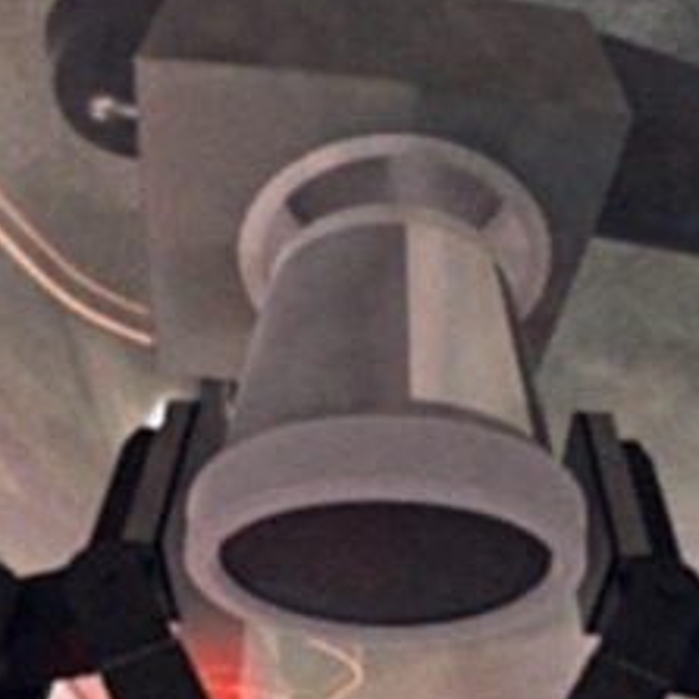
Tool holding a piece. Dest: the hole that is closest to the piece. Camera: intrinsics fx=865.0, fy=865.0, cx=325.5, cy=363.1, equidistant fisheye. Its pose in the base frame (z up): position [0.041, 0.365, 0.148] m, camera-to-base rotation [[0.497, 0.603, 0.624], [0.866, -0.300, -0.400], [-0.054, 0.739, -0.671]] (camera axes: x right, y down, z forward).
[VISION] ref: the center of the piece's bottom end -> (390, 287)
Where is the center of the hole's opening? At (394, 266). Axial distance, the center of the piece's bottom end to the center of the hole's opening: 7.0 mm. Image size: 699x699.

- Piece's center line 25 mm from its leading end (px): (389, 379)
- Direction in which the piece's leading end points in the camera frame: [0.06, -0.79, 0.61]
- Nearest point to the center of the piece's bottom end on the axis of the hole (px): (394, 288)
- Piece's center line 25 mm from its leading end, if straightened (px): (390, 373)

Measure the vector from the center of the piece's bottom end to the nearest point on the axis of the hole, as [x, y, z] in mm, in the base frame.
[0.5, 0.8, 0.0]

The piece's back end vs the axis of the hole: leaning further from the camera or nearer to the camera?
Further

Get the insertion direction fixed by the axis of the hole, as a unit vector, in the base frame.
[0.00, 0.00, -1.00]

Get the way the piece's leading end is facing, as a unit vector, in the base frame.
[-0.06, 0.04, -1.00]
